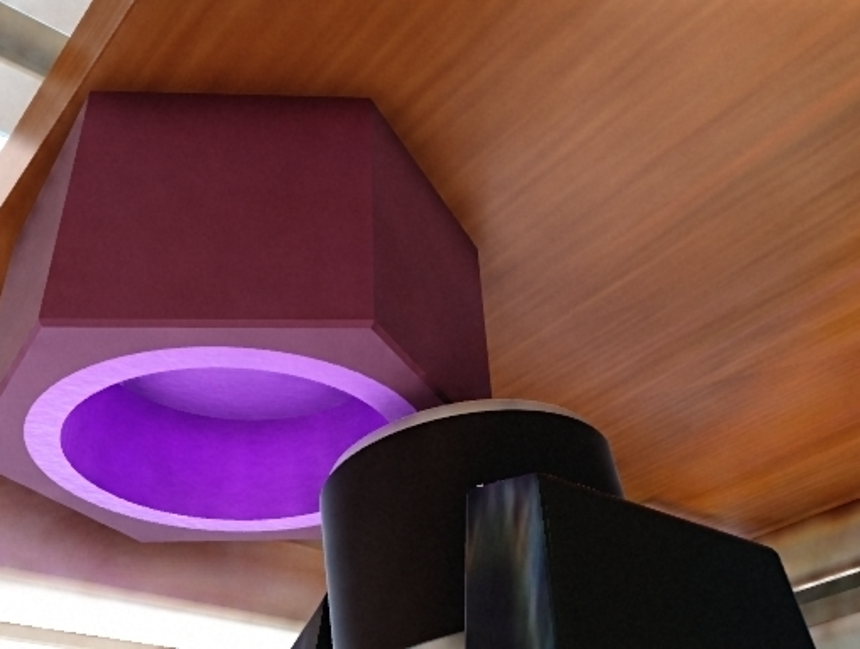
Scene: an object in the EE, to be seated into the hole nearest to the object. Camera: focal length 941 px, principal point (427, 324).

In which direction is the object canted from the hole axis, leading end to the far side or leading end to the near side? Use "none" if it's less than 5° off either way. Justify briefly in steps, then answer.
If it were straight, the object would be seen about 64° from end-on
It's seen about 64° from end-on
Its tail end leans 64 - 64 = 0°
So: none
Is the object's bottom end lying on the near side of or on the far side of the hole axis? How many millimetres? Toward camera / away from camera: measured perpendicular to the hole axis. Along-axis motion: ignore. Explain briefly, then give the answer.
Leading end at (462, 465), hole at (234, 454)
Gap along the axis ≈ 3.7 mm
Pushed straight in, it lands at (460, 435)
Its miss has a component of 17.6 px to the near side
Scale that way ≈ 4.03 px/mm
Offset = 17.6 / 4.03 = 4.4 mm
So: near side, 4.4 mm
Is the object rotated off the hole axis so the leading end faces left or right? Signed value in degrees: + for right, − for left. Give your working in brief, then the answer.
Leading end at (462, 465)
10 mm back along its center line: (479, 550)
If it were straight, that would be at (469, 551)
The difference has a component of 9.8 px right
At about 9.4 px/mm, that's 9.8 / 9.4 = 1.0 mm
Its tail end leans asin(1.0 / 10) = 6° that way, so its leading end points left
So: -6
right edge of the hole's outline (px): (400, 453)
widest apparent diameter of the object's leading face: 279 px
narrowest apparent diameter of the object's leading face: 122 px
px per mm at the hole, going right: 8.8
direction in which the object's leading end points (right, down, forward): [-0.15, -0.81, 0.56]
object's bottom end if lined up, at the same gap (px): (232, 484)
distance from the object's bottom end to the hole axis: 26.1 mm
